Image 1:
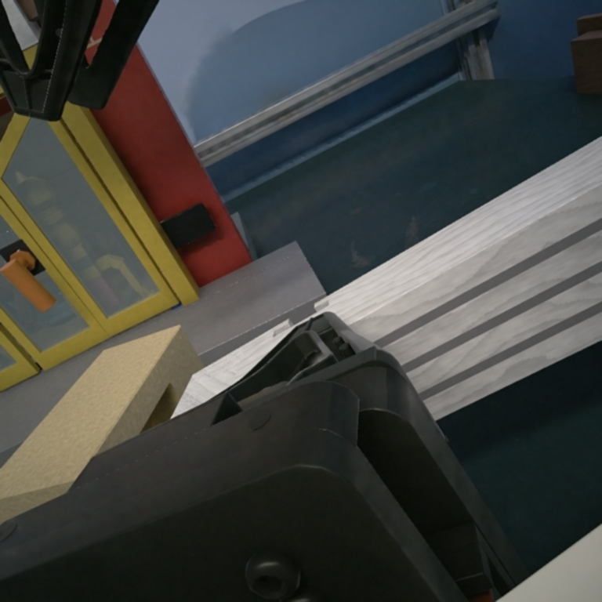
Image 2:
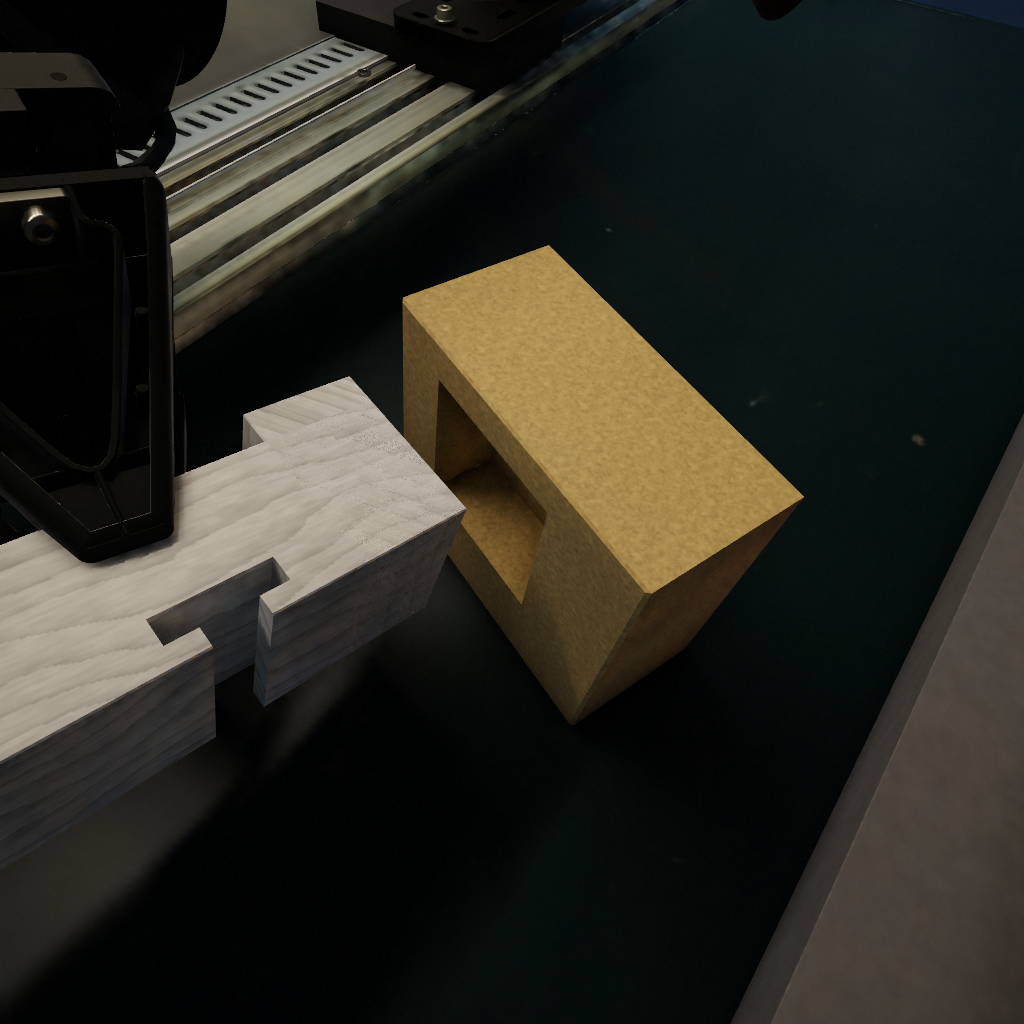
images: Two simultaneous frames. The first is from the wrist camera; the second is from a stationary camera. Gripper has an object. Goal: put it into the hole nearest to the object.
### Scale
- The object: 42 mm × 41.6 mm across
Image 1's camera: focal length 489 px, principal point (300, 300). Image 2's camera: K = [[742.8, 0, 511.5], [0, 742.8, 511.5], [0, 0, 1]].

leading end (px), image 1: (213, 448)
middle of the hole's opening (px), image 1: (177, 460)
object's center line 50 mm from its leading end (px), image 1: (333, 384)
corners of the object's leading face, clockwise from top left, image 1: (192, 374), (254, 452), (237, 534), (157, 443)
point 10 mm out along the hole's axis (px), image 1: (200, 455)
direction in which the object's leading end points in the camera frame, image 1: [-0.84, 0.49, 0.23]
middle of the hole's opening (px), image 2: (482, 497)
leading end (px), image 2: (389, 497)
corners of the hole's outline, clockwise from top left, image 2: (438, 379), (547, 513), (521, 604), (433, 486)
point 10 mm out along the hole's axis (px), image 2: (448, 515)
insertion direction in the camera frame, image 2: [0.81, -0.43, 0.39]
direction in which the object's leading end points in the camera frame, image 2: [0.71, -0.41, 0.58]
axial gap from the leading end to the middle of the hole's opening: 22.0 mm
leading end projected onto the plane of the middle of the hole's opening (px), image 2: (468, 460)
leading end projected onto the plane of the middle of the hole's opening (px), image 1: (161, 461)
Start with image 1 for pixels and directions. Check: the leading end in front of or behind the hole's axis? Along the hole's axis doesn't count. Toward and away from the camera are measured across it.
in front
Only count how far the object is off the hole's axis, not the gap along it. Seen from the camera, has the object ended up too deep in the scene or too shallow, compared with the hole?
Too shallow
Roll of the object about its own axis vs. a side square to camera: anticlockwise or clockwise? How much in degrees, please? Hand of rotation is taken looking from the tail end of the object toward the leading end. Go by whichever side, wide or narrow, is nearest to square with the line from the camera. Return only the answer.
anticlockwise, 27°
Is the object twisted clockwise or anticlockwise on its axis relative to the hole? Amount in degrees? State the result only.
clockwise, 4°
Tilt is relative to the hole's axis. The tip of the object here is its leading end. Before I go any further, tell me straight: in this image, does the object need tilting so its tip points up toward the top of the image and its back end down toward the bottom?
Yes
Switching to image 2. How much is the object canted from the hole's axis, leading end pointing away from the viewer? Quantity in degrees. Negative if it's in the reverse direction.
12
